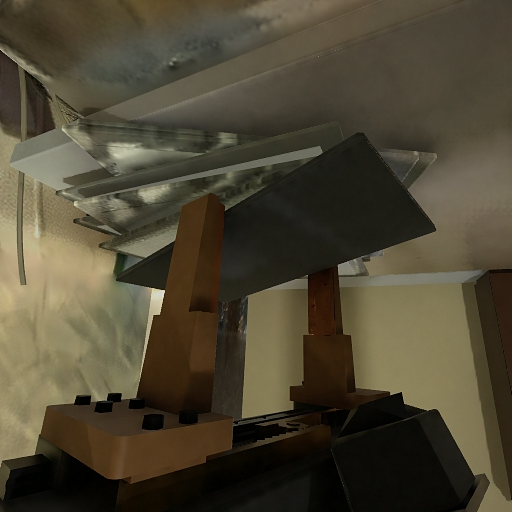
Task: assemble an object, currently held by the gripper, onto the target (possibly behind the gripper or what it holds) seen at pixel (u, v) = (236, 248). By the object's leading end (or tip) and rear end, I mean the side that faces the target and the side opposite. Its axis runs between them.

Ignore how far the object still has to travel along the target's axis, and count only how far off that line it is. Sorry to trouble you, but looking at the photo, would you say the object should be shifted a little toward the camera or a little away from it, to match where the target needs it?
away
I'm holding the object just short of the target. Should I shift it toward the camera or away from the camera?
I should shift it away from the camera.
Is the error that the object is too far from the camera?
No
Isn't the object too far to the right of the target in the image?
Yes
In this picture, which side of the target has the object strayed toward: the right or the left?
It has strayed toward the right.
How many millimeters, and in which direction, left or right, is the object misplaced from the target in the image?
12.5 mm, right
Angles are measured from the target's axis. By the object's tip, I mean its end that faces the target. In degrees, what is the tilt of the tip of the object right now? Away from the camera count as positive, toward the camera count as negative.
+7°
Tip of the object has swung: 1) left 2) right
1
